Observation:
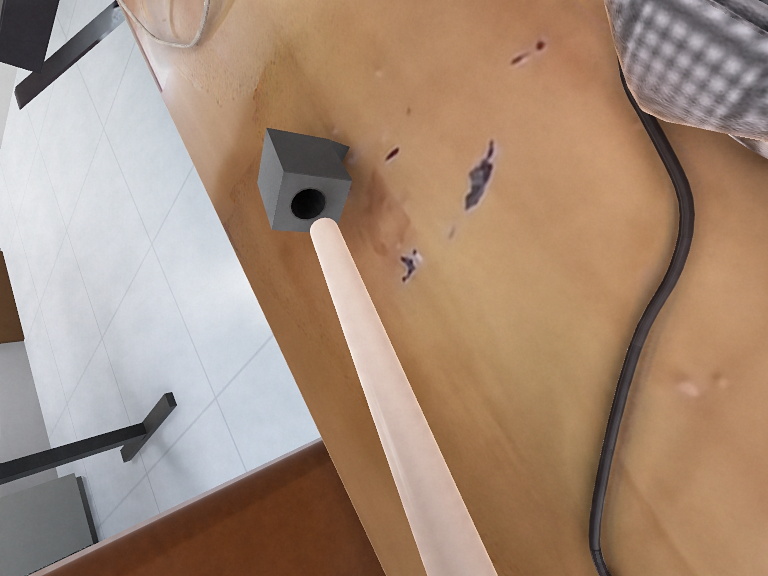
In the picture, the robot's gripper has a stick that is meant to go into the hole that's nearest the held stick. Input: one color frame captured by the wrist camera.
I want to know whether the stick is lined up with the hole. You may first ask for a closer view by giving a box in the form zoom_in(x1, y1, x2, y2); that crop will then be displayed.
zoom_in(260, 160, 400, 300)
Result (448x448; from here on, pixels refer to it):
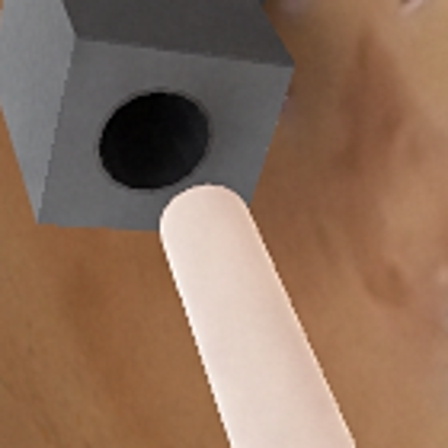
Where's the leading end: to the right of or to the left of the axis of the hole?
Right
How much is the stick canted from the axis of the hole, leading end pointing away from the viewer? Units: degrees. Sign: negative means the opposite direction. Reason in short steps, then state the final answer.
Leading end at (205, 225)
30 mm back along its center line: (266, 364)
If it were straight, that would be at (281, 397)
The difference has a component of 33.3 px toward the viewer
At about 6.56 px/mm, that's 33.3 / 6.56 = 5.1 mm
Its tail end leans asin(5.1 / 30) = 10° that way, so its leading end points away from the viewer
Final answer: +10
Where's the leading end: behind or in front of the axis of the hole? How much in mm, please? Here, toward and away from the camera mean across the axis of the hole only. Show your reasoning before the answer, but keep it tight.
Leading end at (205, 225), hole at (154, 142)
Gap along the axis ≈ 15.6 mm
Pushed straight in, it lands at (172, 151)
Its miss has a component of 14.8 px away from the viewer
Scale that way ≈ 6.6 px/mm
Offset = 14.8 / 6.6 = 2.2 mm
Final answer: Behind, 2.2 mm
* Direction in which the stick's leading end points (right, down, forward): [-0.32, -0.58, 0.75]
